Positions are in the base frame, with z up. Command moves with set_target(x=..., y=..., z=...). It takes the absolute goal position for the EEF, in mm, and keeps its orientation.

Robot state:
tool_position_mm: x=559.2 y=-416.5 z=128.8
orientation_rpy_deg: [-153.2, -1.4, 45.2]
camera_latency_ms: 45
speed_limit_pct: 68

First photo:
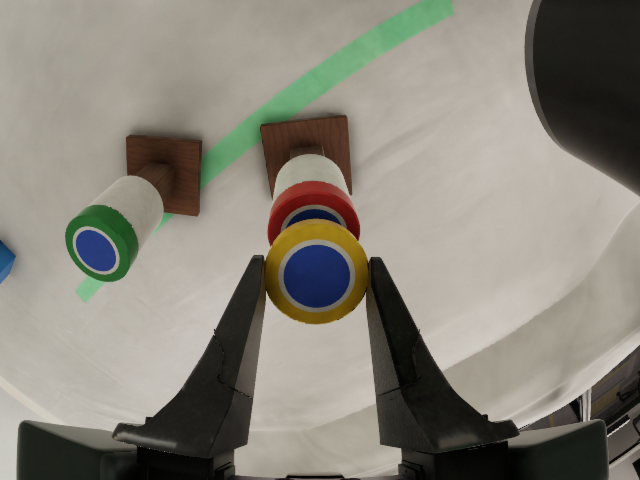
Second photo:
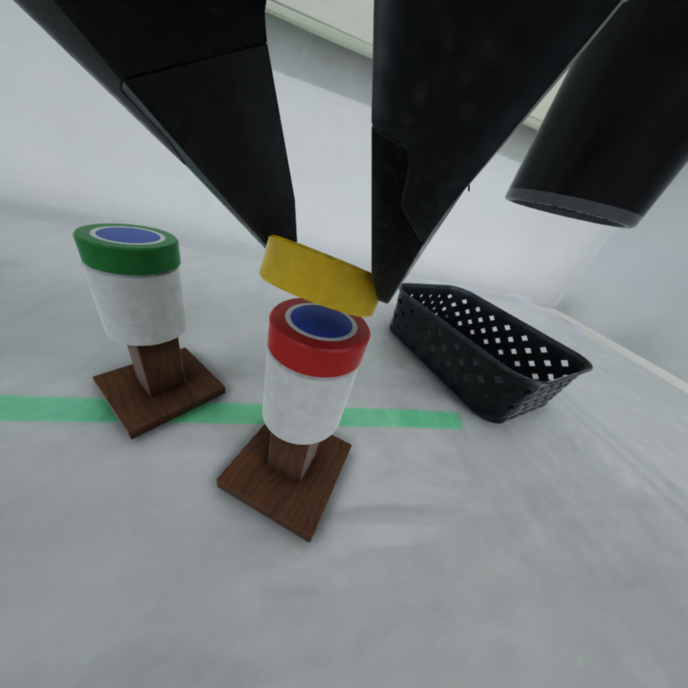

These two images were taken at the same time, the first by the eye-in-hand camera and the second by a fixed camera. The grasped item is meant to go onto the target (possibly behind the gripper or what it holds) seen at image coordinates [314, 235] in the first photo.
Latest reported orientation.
[-153.2, -1.4, 45.2]
